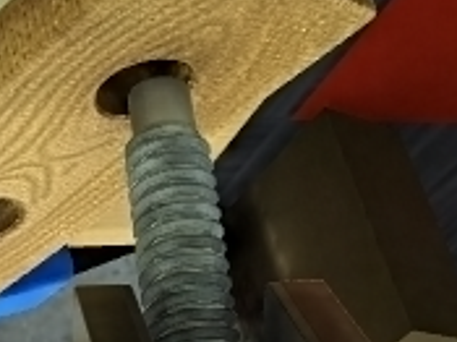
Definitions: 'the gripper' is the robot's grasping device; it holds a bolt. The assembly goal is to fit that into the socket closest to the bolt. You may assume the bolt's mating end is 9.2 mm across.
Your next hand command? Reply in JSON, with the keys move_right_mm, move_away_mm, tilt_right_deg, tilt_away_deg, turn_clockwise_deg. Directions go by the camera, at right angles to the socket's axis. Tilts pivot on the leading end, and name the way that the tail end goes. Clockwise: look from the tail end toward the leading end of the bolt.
{"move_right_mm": -1.8, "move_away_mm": 0.8, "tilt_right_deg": 9, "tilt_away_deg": 3, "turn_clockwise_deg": 0}
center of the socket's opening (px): (144, 90)
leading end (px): (158, 92)
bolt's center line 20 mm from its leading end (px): (176, 222)
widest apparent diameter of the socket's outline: 98 px
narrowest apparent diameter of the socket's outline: 50 px
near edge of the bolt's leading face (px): (153, 75)
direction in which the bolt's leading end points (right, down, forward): [-0.05, -0.85, 0.53]
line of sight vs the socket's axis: 59°
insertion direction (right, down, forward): [-0.21, -0.84, 0.50]
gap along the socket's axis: 2 mm
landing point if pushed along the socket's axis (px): (155, 83)
